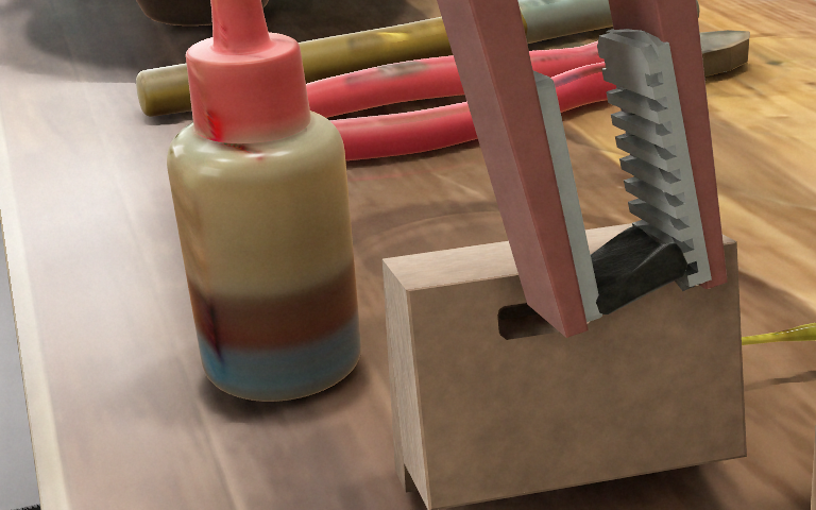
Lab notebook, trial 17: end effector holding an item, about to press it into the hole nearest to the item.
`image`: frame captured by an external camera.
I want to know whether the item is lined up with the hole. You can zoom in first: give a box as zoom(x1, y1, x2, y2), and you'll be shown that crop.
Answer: zoom(420, 100, 690, 370)
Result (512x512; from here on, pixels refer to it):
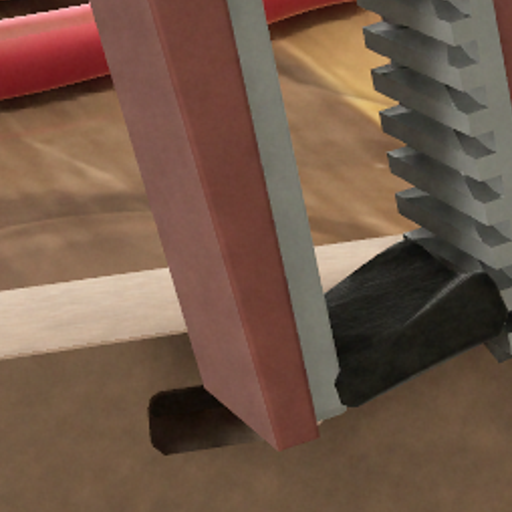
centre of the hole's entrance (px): (235, 412)
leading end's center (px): (344, 299)
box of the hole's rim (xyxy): [146, 367, 324, 457]
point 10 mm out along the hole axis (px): (265, 440)
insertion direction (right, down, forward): [-0.19, -0.21, 0.96]
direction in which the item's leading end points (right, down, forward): [-0.17, -0.20, 0.97]
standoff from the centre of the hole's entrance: 10.8 mm
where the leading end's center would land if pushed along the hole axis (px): (308, 275)
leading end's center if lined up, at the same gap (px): (268, 442)
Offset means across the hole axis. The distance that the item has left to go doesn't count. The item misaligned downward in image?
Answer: No
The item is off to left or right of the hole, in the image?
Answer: Right
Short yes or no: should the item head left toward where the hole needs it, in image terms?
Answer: Yes
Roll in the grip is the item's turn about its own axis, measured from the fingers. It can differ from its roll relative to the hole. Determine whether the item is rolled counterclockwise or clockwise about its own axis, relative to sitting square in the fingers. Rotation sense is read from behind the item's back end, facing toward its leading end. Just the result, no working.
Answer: counterclockwise
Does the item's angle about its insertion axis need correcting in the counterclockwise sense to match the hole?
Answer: No.
